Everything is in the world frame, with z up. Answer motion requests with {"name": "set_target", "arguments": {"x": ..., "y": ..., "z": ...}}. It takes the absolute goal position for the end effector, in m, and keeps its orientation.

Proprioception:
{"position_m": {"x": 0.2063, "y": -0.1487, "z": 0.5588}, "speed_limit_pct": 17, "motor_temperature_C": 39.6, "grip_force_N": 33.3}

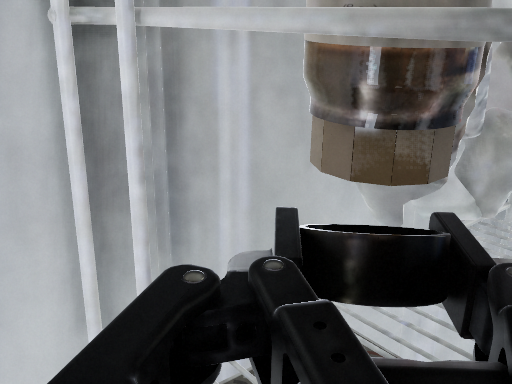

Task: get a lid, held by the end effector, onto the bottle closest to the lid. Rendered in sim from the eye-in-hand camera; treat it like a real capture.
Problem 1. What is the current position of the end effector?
{"x": 0.2063, "y": -0.1487, "z": 0.5588}

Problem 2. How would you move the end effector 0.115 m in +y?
{"name": "set_target", "arguments": {"x": 0.2063, "y": -0.0337, "z": 0.5588}}
